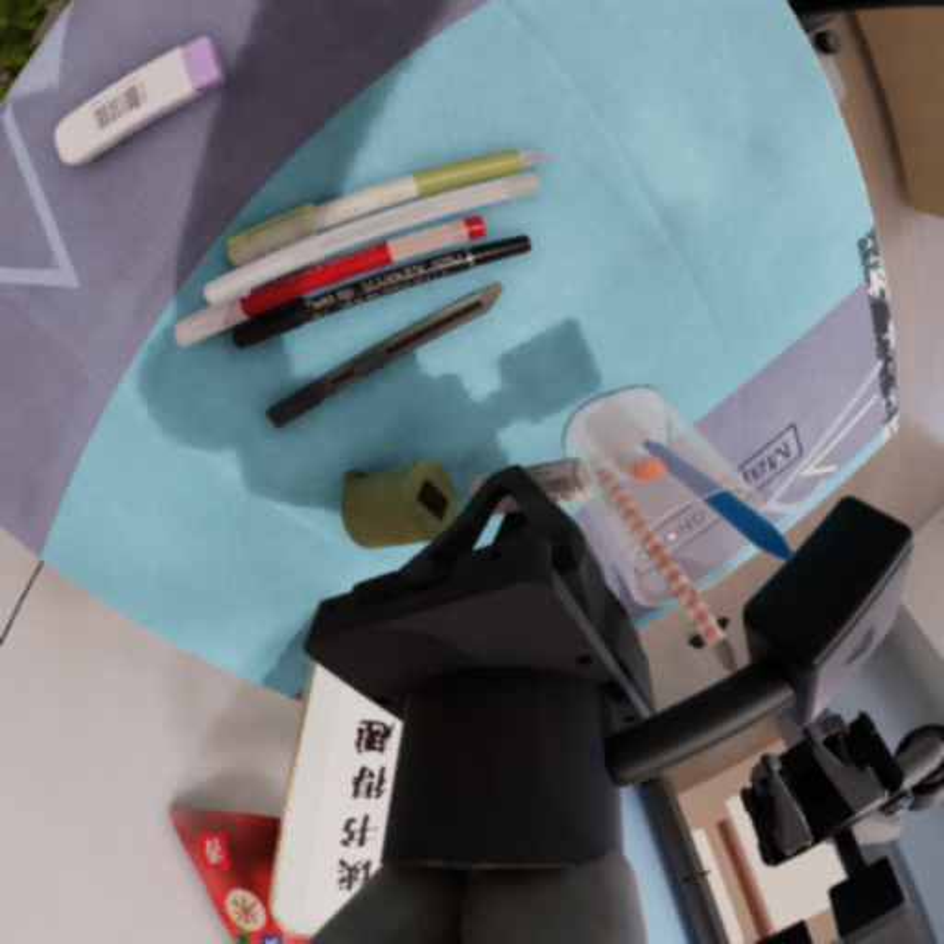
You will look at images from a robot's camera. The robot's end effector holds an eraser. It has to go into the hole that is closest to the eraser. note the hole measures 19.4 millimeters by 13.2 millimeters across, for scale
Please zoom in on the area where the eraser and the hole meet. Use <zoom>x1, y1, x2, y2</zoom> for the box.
<zoom>340, 320, 630, 610</zoom>
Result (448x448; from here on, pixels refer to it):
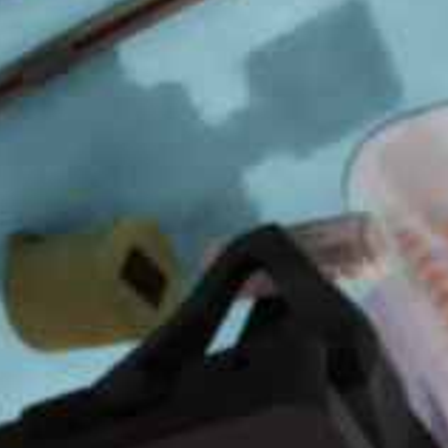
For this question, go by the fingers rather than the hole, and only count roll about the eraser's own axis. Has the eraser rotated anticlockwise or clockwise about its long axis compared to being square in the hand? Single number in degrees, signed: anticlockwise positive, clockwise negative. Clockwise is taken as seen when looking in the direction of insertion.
7
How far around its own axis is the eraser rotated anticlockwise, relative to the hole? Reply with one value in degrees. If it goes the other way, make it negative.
0
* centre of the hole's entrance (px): [145, 277]
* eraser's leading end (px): [214, 273]
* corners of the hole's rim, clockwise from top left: [132, 241], [169, 279], [157, 312], [119, 275]
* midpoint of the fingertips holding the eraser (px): [270, 257]
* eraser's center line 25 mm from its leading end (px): [290, 259]
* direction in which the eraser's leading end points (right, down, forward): [-0.81, 0.17, 0.57]
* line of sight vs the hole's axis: 49 degrees
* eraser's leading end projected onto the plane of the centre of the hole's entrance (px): [144, 287]
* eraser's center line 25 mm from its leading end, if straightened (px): [289, 258]
